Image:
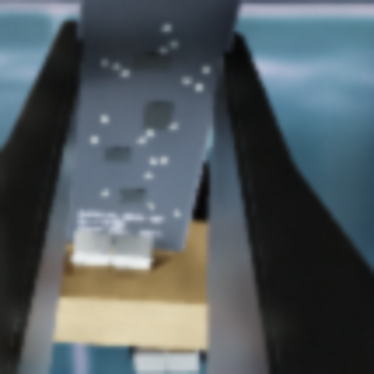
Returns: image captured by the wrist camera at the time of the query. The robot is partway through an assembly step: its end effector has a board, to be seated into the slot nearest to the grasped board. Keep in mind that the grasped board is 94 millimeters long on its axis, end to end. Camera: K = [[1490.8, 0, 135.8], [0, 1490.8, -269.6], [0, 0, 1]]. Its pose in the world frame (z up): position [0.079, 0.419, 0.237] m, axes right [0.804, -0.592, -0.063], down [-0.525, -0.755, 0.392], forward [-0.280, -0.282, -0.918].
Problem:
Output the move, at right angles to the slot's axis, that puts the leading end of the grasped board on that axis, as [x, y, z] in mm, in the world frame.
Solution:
[-0.7, 2.4, -2.8]

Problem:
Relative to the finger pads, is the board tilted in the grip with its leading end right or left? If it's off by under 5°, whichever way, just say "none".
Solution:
none

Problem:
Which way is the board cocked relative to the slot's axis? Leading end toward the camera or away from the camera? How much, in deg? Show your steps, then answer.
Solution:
Leading end at (124, 255)
50 mm back along its center line: (142, 137)
If it were straight, that would be at (114, 131)
The difference has a component of 8.1 px toward the camera
At about 6.62 px/mm, that's 8.1 / 6.62 = 1.2 mm
Its rear end leans asin(1.2 / 50) = 1° that way, so its leading end points away from the camera
Final answer: 1° away

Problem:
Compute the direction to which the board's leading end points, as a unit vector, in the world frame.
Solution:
[-0.59, -0.65, -0.48]

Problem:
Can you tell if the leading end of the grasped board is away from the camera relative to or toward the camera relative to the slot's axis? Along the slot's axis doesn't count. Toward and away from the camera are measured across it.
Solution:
toward

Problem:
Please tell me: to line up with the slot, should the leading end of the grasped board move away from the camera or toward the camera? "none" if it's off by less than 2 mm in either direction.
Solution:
away

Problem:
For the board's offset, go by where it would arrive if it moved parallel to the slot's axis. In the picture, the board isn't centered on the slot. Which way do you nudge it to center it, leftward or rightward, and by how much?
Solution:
Leftward, 1.5 mm

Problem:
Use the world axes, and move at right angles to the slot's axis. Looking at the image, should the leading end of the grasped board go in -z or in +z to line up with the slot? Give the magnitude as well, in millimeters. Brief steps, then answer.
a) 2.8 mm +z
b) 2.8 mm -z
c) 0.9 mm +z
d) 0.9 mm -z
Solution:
Move right ≈ -1.5 mm, along [0.83, -0.54, -0.13]
Move away from the camera ≈ 3.5 mm, along [0.16, 0.46, -0.87]
z: -1.5 × -0.13 + 3.5 × -0.87 = -2.8 mm
Final answer: b
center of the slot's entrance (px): (116, 262)
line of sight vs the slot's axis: 19°
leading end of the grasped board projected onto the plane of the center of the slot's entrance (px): (126, 281)
